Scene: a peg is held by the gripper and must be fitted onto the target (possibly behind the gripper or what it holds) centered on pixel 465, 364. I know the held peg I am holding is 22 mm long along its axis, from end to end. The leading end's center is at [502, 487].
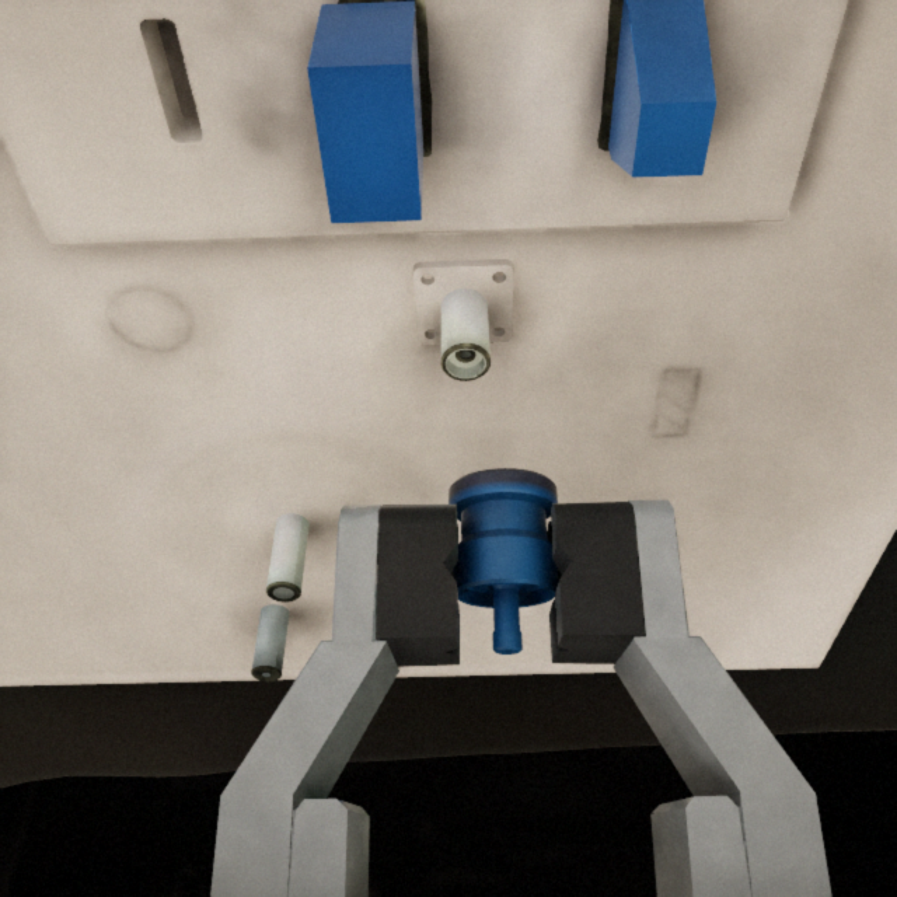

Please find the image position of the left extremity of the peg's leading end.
[448, 489]
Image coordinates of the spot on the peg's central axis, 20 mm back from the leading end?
[507, 635]
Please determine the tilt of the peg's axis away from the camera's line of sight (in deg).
68 deg
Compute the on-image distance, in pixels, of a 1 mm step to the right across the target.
6.0
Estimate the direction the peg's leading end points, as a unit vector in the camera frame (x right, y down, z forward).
[0.00, -0.91, 0.41]
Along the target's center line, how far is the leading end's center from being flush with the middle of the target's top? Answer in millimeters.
34.0 mm
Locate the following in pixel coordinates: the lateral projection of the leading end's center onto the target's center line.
[470, 527]
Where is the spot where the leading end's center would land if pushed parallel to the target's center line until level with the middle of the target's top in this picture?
[492, 323]
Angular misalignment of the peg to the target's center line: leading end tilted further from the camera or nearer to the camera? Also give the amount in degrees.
nearer, 18 deg
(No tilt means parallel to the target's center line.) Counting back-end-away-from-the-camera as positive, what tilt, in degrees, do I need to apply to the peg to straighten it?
-18 degrees
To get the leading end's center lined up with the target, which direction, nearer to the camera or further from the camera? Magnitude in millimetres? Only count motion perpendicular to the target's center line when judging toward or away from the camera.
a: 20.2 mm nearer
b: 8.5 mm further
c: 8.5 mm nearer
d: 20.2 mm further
b
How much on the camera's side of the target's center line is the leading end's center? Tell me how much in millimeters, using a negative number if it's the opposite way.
8.5
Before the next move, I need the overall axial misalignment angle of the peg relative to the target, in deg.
18 deg
